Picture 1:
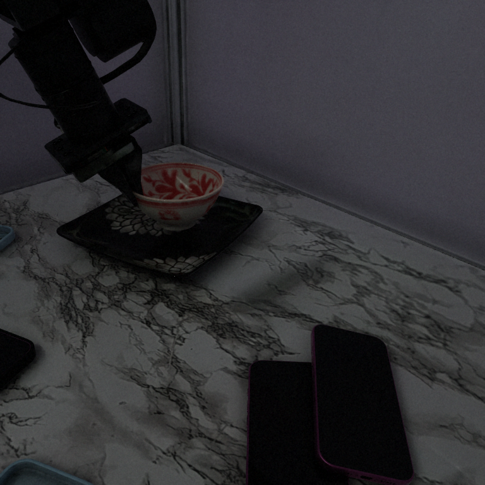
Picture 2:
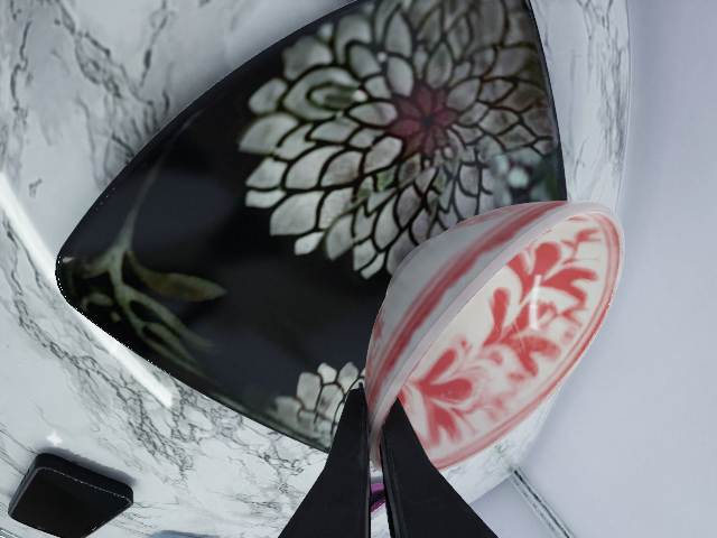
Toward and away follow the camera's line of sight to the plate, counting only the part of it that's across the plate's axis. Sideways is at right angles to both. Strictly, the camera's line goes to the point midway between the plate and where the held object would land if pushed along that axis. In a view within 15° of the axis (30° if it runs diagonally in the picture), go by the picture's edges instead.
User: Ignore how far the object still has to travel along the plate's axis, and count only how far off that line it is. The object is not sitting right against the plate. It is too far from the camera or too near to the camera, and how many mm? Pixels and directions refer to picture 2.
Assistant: Too far from the camera, by 15.0 mm.
